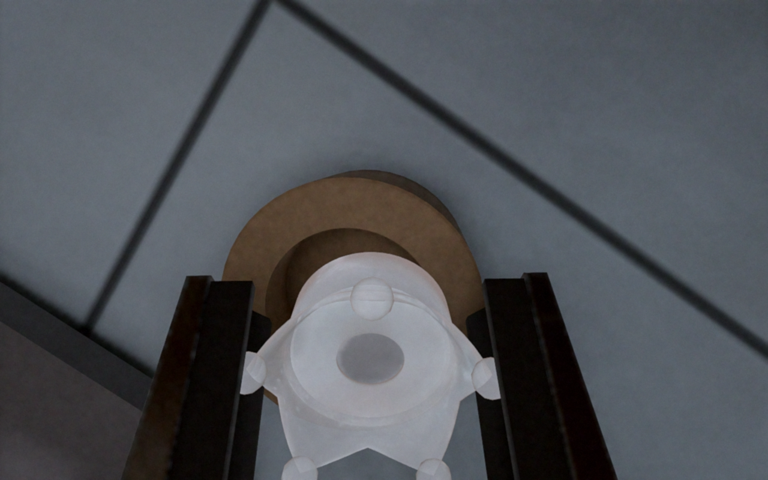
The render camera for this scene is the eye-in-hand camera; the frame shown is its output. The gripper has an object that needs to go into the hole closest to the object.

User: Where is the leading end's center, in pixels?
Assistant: (371,321)
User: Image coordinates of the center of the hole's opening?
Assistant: (349,312)
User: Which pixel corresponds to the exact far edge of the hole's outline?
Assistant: (322,385)
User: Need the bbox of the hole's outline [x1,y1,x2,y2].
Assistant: [265, 228, 435, 390]
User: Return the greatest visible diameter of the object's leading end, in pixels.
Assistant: 154 px
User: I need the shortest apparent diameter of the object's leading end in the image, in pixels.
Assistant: 130 px
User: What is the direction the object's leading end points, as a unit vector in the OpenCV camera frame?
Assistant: [-0.01, -0.40, 0.92]
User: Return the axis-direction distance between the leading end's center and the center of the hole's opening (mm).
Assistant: 5 mm
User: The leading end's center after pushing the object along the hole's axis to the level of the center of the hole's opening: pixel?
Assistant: (373,314)
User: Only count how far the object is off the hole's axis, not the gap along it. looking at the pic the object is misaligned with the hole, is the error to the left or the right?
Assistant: to the right
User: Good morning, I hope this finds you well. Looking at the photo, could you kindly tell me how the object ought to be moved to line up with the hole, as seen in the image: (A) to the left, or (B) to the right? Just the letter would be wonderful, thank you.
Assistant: A
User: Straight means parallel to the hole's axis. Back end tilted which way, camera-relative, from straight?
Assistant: Away from the camera.
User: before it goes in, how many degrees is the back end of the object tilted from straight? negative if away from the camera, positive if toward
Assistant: -10°
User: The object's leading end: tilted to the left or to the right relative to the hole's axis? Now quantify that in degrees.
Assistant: left, 9°
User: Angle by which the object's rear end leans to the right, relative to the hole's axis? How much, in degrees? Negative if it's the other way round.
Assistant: 9
